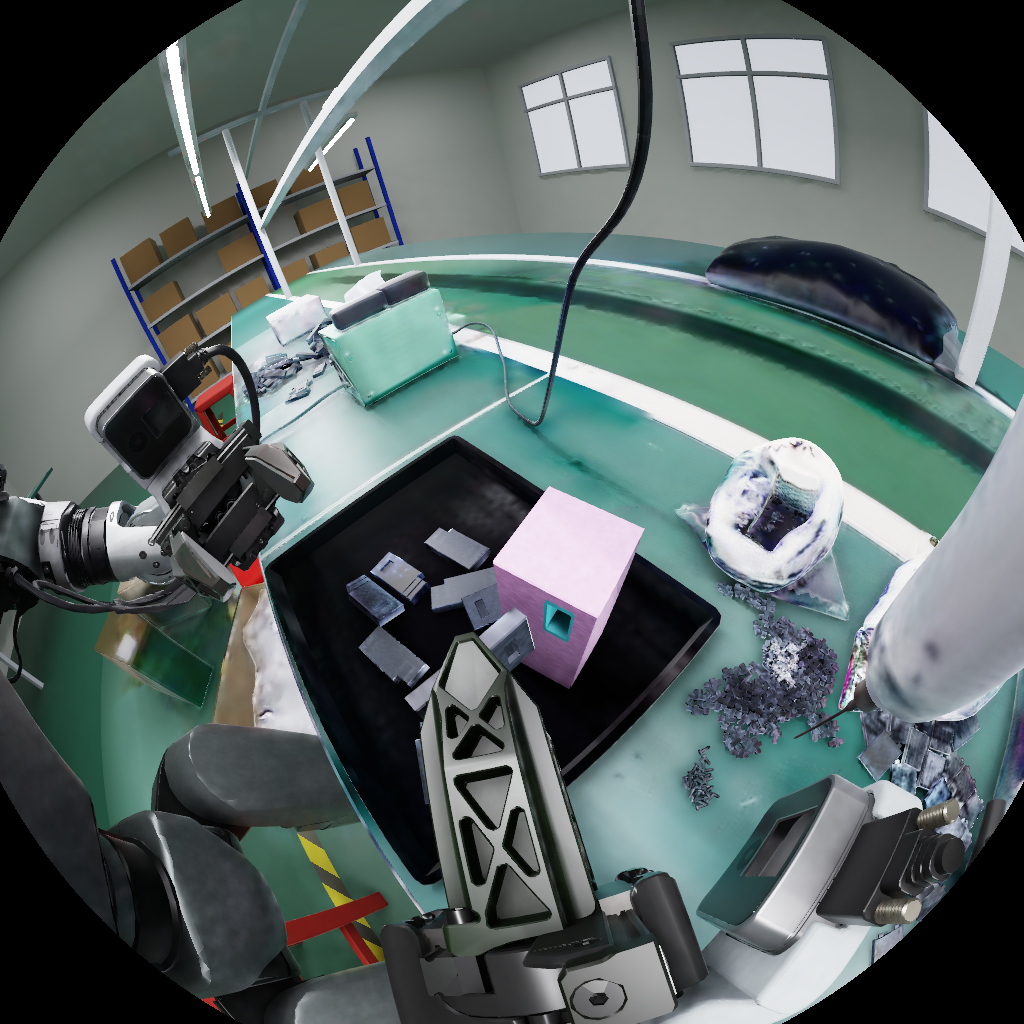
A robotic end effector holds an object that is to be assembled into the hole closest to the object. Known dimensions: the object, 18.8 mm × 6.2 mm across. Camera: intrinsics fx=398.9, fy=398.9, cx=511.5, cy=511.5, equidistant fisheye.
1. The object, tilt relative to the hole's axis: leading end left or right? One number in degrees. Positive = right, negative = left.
14

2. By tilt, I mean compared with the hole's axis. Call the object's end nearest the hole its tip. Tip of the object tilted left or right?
Right

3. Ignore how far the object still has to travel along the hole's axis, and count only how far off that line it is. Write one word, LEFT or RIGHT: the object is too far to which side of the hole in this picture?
LEFT

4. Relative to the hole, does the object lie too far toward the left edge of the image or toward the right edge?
It lies too far toward the left edge.

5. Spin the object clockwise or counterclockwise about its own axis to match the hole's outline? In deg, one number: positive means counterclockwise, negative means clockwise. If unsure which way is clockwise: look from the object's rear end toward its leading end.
-14

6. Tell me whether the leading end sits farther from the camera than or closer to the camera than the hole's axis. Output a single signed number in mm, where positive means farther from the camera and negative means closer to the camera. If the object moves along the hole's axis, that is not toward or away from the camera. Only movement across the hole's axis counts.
0

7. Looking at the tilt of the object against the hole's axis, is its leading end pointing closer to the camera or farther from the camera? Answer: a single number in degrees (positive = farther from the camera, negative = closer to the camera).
1

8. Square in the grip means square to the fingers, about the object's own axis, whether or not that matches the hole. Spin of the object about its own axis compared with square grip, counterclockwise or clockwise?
counterclockwise
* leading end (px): [524, 628]
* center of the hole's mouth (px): [557, 622]
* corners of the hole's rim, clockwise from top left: [547, 603], [571, 616], [566, 639], [545, 628]
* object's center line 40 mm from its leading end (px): [426, 713]
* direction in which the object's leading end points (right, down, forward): [0.72, -0.54, 0.45]
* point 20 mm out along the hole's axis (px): [524, 675]
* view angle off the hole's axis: 70°
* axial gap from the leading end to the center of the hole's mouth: 7 mm
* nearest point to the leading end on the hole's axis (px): [545, 641]
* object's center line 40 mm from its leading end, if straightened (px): [450, 735]
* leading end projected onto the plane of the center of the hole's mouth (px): [537, 610]
